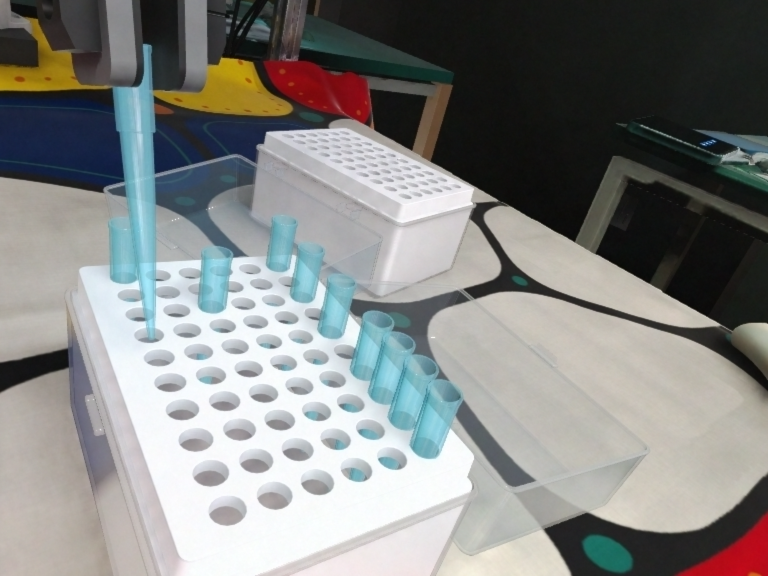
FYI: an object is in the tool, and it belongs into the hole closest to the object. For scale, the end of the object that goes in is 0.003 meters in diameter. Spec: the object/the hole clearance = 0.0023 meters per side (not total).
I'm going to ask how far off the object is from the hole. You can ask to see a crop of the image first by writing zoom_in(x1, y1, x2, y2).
zoom_in(60, 180, 260, 380)
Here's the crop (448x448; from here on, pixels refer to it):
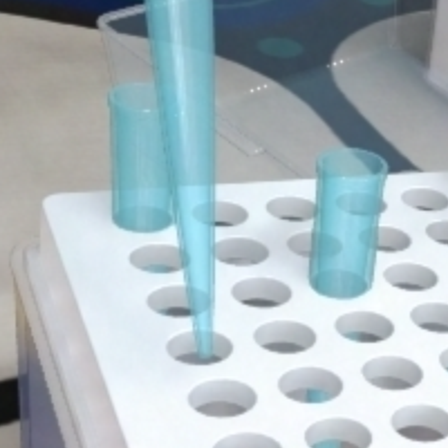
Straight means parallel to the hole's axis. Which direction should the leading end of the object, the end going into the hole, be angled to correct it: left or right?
left
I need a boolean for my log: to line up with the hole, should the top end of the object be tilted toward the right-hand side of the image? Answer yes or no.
yes
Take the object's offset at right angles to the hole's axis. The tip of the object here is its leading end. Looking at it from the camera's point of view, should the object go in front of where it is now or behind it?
behind
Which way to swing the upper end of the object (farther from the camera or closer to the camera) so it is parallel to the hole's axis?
closer
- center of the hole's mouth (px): (222, 396)
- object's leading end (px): (205, 355)
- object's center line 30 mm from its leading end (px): (186, 99)
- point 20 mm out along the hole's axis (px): (233, 255)
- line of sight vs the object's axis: 69 deg
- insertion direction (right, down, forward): [-0.24, 0.85, 0.47]
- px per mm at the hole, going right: 8.9
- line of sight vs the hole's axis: 52 deg
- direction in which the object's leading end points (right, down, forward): [-0.05, 0.96, 0.29]
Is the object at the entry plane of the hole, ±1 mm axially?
no
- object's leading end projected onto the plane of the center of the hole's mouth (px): (202, 401)
